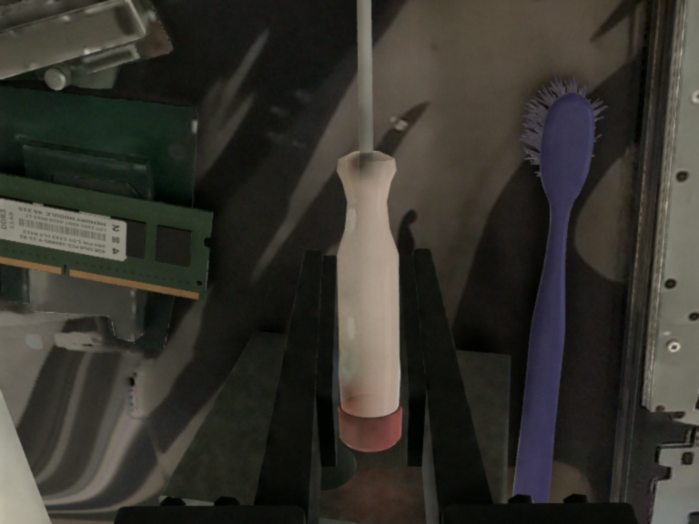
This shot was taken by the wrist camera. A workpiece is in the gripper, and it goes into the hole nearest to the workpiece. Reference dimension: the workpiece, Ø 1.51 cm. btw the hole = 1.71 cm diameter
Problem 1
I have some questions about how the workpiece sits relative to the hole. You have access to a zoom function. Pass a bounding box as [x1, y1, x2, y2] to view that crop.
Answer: [220, 154, 590, 524]
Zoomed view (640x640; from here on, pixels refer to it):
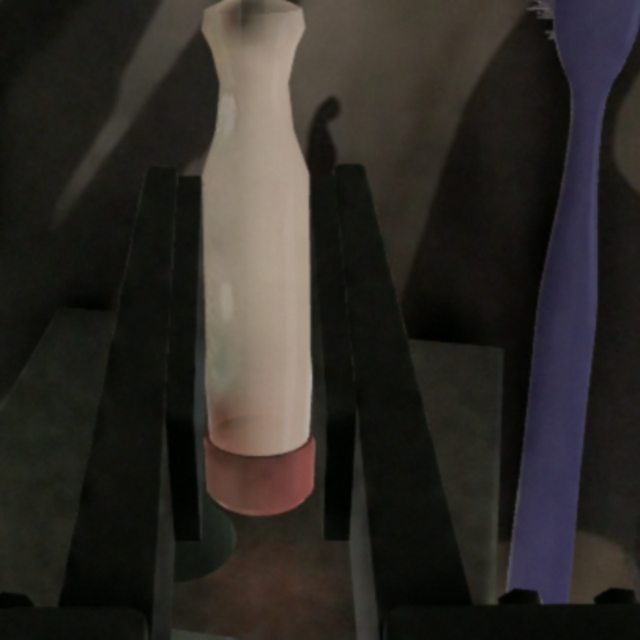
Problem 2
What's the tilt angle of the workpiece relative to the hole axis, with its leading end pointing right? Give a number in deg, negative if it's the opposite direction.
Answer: -1
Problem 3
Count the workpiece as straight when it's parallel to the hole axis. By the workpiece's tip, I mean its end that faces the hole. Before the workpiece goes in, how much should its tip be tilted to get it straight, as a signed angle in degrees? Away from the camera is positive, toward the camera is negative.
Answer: +15°
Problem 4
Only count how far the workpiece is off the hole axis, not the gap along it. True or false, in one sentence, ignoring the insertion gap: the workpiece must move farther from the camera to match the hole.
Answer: True, it must move farther from the camera.
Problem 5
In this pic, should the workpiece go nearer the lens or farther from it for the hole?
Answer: Farther
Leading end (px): (259, 495)
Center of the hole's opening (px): (177, 538)
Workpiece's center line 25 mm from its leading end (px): (257, 323)
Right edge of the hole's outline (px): (236, 536)
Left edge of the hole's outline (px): (117, 541)
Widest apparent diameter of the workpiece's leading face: 107 px
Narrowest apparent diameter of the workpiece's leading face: 49 px
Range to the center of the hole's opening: 19.5 cm
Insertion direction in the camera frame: [0.03, 0.88, 0.47]
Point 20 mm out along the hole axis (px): (170, 429)
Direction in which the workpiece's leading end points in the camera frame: [0.02, 0.97, 0.23]
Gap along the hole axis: 0.0108 m
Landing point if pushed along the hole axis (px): (261, 553)
